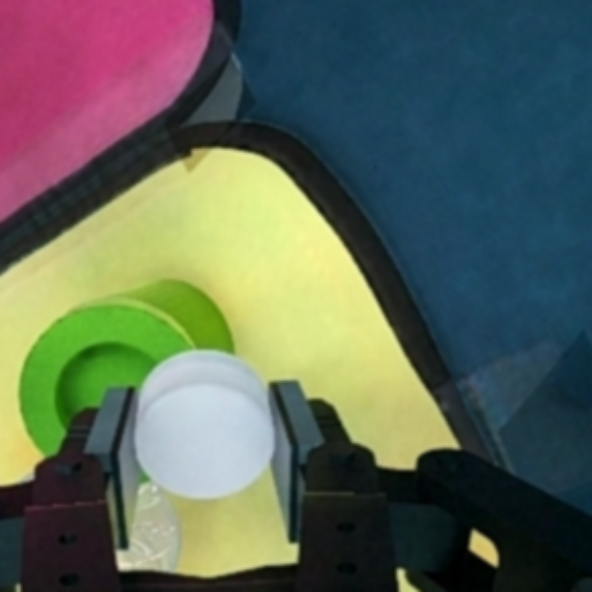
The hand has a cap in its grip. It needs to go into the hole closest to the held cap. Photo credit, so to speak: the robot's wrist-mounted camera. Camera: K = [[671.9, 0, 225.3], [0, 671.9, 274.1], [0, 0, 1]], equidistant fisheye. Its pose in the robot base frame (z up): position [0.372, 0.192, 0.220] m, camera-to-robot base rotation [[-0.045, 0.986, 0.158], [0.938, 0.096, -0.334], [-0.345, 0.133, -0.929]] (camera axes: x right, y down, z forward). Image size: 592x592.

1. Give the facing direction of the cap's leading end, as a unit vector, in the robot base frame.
[-0.19, -0.39, -0.90]

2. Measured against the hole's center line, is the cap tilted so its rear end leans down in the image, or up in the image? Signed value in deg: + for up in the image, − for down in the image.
-15

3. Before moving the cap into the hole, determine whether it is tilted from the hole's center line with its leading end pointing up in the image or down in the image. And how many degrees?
Up, 15°

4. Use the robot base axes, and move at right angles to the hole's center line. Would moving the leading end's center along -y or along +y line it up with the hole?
-y

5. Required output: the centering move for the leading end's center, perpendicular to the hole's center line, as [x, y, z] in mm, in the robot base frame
[6.0, -20.9, 10.9]

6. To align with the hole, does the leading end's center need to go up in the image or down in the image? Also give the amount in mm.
Down, 5.2 mm

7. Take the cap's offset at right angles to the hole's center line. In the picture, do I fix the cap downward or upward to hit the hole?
Fix it downward in the picture.

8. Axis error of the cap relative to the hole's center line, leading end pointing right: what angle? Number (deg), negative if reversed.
3

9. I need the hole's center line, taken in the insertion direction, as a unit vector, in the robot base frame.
[0.08, -0.44, -0.89]

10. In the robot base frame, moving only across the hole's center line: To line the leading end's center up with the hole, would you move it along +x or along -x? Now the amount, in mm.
+x, 6.0 mm
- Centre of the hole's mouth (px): (112, 399)
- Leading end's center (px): (203, 407)
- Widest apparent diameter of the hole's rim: 118 px
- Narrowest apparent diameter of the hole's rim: 112 px
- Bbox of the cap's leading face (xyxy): [138, 349, 268, 460]
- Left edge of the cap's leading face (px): (137, 406)
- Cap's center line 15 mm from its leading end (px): (204, 442)
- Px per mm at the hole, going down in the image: 3.4
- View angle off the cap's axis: 31°
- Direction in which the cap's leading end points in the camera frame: [-0.05, -0.34, 0.94]
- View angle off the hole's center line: 16°
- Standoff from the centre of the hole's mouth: 27.5 mm
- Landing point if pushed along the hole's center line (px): (195, 380)
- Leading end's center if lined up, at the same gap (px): (106, 429)
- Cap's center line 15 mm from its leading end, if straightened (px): (208, 426)
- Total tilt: 16°
